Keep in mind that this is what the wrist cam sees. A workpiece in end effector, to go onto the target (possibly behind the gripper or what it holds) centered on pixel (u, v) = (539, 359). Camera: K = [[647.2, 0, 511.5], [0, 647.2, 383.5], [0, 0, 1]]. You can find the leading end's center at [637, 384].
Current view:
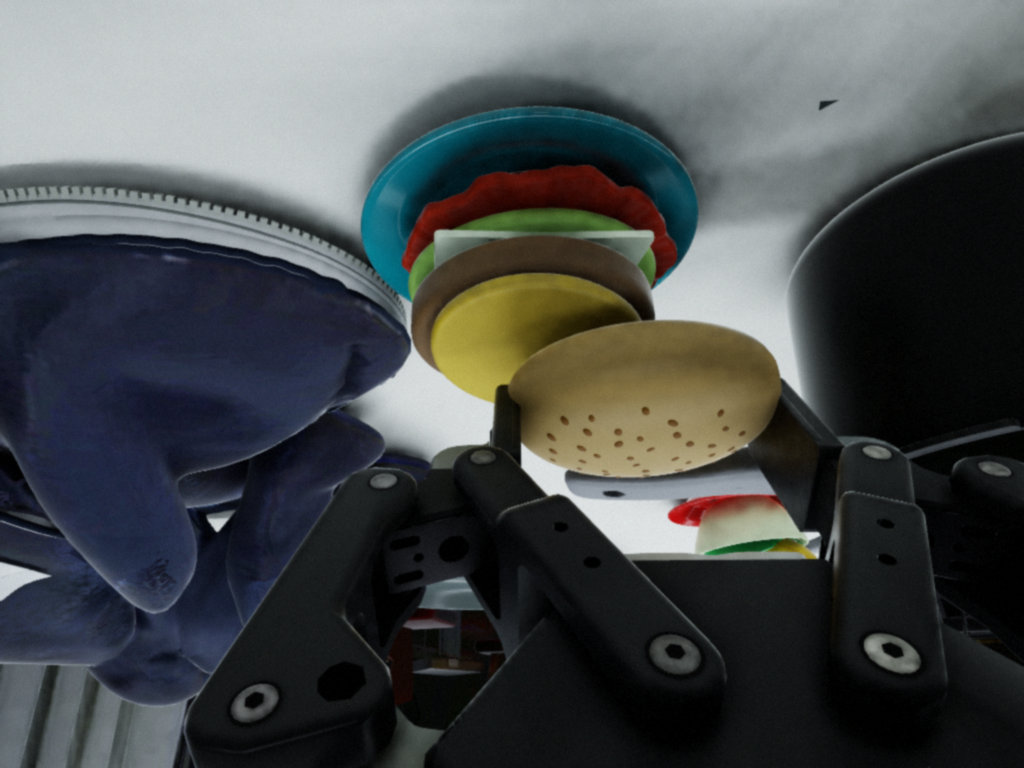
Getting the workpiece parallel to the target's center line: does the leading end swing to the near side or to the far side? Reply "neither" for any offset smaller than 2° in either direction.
neither

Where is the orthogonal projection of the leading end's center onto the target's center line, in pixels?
[541, 401]

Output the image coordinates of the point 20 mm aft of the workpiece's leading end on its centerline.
[645, 458]

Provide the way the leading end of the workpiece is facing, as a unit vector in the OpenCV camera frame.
[-0.02, -0.90, 0.44]

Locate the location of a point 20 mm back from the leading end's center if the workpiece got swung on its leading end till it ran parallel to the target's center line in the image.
[646, 458]

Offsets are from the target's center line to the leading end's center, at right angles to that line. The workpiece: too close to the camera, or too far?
Too close

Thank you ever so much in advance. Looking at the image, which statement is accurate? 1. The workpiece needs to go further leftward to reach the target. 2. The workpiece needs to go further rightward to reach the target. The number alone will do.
1

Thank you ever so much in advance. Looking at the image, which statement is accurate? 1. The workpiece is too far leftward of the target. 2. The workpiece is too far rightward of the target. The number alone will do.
2

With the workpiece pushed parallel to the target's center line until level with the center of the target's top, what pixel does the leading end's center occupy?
[631, 341]

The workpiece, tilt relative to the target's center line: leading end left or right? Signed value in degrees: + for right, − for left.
1

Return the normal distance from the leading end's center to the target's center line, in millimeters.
26.0 mm
